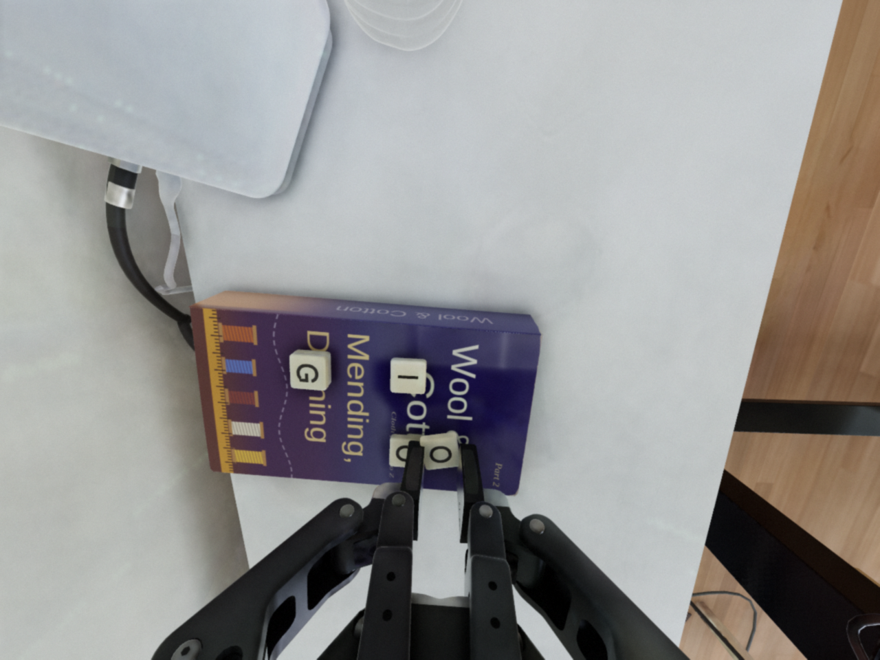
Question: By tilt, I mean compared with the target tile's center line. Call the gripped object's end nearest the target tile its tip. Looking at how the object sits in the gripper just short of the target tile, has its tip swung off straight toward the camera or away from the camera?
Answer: Its tip has swung 4° toward the camera.
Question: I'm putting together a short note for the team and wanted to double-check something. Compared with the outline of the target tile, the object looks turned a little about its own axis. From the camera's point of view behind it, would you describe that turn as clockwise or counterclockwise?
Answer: Counterclockwise
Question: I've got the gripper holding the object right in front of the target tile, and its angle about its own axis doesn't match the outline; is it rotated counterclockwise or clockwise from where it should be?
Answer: It's rotated 14° counterclockwise from where it should be.
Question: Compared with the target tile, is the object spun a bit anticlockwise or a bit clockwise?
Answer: anticlockwise
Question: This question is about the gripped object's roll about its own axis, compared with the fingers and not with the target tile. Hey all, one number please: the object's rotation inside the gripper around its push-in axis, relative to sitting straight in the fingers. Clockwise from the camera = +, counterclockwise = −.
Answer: -14°
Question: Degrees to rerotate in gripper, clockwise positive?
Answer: +14°
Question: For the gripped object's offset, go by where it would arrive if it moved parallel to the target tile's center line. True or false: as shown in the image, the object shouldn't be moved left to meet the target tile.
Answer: False
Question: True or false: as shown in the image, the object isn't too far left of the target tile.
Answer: True
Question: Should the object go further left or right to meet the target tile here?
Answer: left
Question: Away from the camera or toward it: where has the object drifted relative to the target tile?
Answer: Toward it
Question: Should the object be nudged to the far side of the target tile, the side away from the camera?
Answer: Yes
